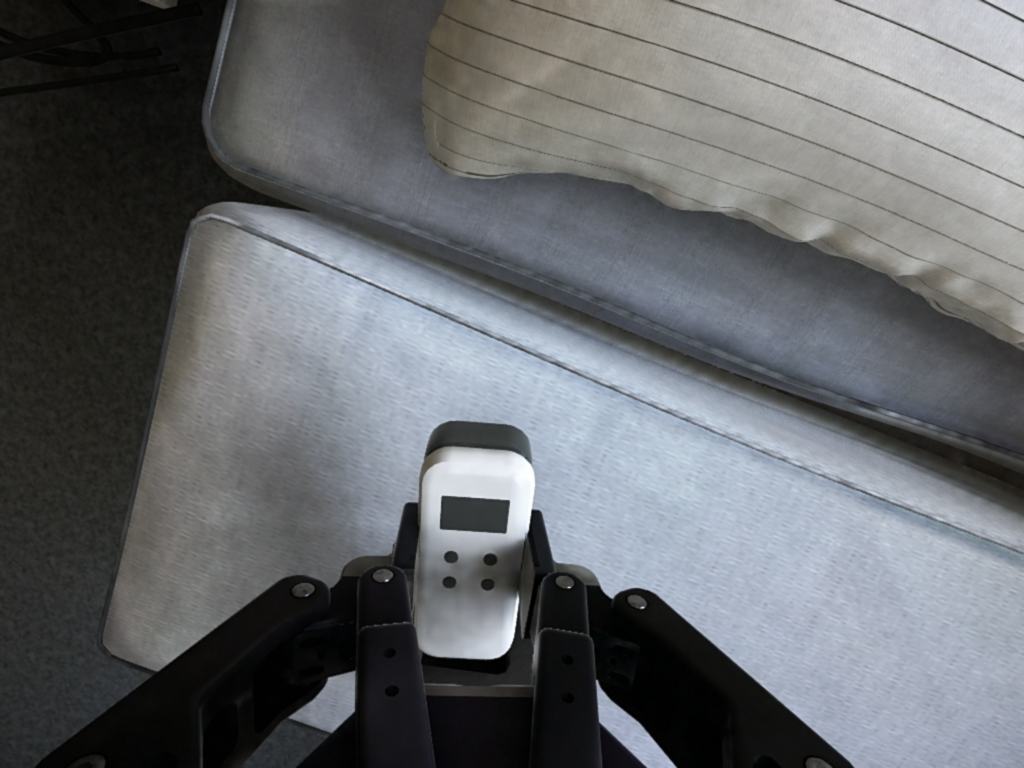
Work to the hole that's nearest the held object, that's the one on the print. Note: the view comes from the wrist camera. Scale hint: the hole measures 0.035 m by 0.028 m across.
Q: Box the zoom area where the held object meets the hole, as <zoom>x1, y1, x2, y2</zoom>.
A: <zoom>240, 318, 690, 768</zoom>
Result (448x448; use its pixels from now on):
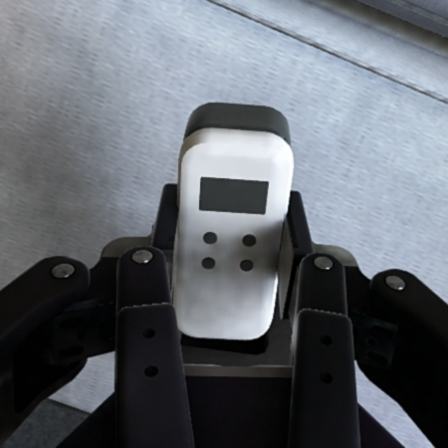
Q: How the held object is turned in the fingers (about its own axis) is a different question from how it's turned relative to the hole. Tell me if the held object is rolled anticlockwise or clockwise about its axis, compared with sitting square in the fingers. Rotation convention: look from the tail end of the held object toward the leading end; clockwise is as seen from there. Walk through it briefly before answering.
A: Across its leading end, its midline runs from (187, 309) to (258, 313)
Square in the fingers, that would run from (187, 310) to (258, 311)
So it's rolled about 3° clockwise
Answer: clockwise
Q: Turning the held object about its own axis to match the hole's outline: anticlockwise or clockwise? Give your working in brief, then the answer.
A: Across its leading end, its midline runs from (187, 309) to (258, 313)
Matched to the hole, that would run from (188, 306) to (258, 315)
So it's rolled about 5° anticlockwise
Answer: clockwise
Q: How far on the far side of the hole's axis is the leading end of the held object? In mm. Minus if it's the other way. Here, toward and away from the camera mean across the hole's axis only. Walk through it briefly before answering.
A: Leading end at (223, 311), hole at (224, 315)
Gap along the axis ≈ 6.3 mm
Pushed straight in, it lands at (222, 322)
Its miss has a component of 7.4 px nearer to the camera
Scale that way ≈ 2.41 px/mm
Offset = 7.4 / 2.41 = 3.1 mm
Answer: -3.1
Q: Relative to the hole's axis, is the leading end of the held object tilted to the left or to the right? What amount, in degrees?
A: 0°
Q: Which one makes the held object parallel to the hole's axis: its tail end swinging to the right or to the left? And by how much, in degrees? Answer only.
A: 0°
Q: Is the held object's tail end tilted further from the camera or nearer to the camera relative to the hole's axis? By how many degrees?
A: 5° further
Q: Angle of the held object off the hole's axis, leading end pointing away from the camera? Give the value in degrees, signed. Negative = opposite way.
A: -5
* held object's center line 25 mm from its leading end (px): (227, 258)
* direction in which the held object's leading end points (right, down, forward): [-0.10, 0.92, 0.39]
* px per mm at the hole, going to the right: 2.7
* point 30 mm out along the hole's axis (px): (229, 258)
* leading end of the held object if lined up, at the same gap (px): (225, 303)
